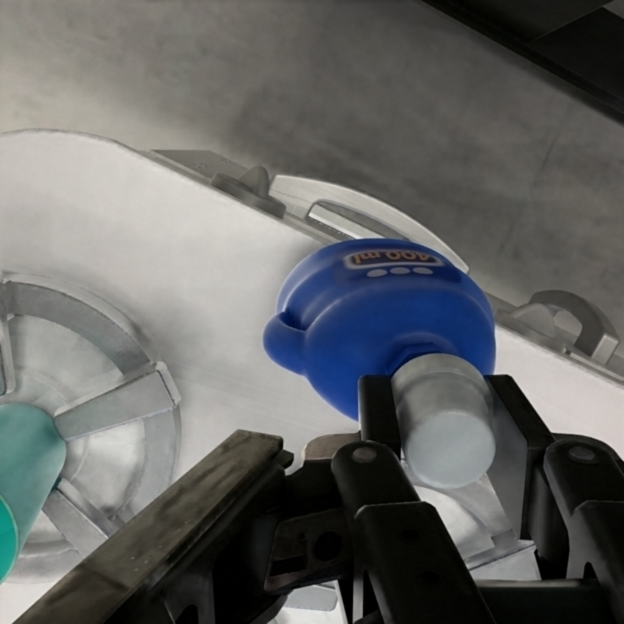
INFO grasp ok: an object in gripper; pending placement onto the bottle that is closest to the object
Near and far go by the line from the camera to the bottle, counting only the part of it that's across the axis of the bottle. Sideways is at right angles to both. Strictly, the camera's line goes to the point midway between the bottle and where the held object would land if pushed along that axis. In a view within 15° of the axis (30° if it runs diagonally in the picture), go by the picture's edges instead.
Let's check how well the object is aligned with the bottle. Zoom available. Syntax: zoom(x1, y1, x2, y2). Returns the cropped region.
zoom(330, 280, 510, 460)
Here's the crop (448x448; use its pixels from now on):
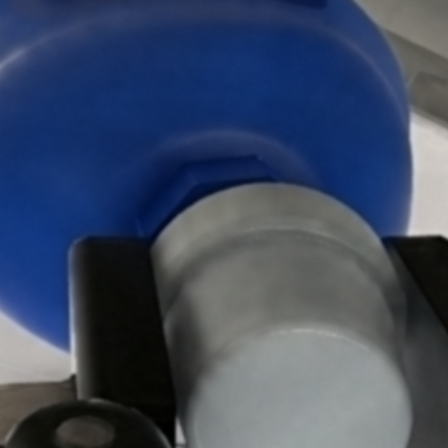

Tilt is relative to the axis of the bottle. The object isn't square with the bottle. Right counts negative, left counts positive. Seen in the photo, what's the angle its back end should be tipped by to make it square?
-7°

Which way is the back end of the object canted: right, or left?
It's canted left.

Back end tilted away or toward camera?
away

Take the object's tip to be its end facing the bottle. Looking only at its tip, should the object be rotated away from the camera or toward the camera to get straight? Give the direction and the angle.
Away from the camera, 3°
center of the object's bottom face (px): (263, 299)
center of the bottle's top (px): (240, 265)
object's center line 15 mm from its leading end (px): (283, 375)
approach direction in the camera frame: [-0.04, -0.22, 0.97]
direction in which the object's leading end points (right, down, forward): [0.05, -0.33, 0.94]
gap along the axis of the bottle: 10 mm
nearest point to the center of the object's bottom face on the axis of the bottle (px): (261, 300)
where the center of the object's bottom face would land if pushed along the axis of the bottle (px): (242, 265)
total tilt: 8 degrees
